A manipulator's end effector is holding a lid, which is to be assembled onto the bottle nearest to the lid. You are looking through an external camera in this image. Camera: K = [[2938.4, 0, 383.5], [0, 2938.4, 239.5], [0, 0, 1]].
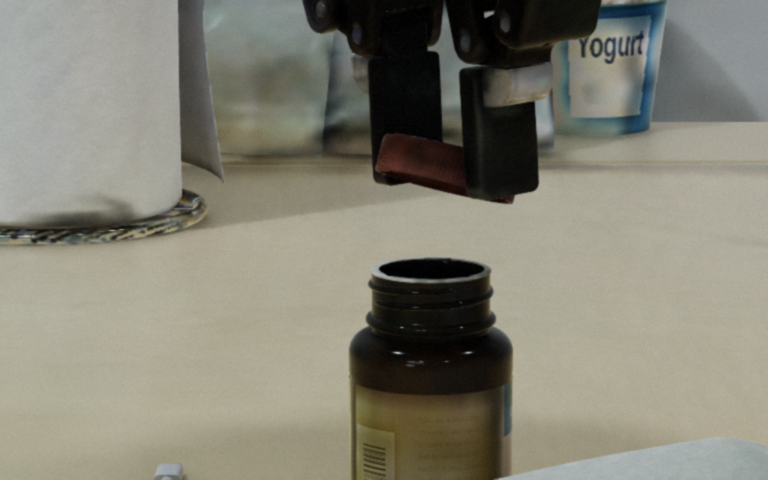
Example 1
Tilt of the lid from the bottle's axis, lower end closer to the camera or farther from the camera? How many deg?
13.8° closer
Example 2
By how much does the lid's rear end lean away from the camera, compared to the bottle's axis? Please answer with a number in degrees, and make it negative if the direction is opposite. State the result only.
+13.8
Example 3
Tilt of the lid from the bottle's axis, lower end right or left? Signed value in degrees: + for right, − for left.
-13.6
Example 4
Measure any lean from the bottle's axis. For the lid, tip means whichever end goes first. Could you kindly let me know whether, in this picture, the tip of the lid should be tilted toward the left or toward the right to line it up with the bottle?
The tip should be tilted toward the right.
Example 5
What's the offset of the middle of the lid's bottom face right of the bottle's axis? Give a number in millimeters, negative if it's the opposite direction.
+3.7
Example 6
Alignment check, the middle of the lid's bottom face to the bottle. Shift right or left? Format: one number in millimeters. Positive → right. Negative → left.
-3.7
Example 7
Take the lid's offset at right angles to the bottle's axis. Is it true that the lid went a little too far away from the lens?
Yes
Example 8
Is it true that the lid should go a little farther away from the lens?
No
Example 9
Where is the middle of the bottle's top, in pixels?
(430, 268)
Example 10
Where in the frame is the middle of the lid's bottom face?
(443, 186)
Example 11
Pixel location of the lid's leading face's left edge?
(374, 170)
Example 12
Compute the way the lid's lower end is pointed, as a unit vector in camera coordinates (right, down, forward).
[-0.24, 0.97, -0.05]
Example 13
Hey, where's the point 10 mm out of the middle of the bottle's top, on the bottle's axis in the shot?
(430, 234)
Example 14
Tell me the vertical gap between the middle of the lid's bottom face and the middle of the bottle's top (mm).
23.0
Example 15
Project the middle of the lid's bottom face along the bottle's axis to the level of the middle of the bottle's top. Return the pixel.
(443, 264)
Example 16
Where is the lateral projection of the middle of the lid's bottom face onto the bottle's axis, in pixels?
(430, 190)
